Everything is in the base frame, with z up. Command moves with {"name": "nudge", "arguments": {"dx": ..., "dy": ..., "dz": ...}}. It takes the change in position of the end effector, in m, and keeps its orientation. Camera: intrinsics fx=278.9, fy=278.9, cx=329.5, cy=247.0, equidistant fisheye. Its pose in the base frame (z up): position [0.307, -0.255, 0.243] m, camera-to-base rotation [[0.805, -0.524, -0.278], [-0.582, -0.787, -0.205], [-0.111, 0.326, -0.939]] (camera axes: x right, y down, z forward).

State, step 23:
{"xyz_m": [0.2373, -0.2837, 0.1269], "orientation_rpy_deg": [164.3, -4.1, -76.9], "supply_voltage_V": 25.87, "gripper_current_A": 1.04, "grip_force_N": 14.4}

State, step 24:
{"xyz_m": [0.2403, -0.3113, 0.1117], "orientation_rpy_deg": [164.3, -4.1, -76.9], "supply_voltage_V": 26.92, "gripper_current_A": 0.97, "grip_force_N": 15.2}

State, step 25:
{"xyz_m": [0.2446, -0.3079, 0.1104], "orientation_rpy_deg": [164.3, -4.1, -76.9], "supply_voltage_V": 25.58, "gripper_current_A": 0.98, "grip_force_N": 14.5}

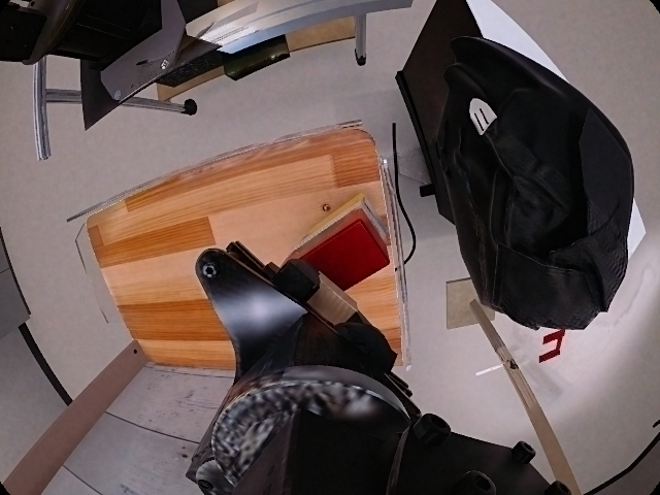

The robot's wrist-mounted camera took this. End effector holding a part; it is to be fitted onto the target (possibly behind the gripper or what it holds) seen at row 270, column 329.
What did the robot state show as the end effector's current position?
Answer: [0.2446, -0.3079, 0.1104]

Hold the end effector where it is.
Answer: {"name": "nudge", "arguments": {"dx": 0.0000, "dy": 0.0000, "dz": 0.0000}}

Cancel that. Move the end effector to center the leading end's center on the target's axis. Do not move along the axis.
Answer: {"name": "nudge", "arguments": {"dx": 0.0144, "dy": 0.0119, "dz": 0.0000}}
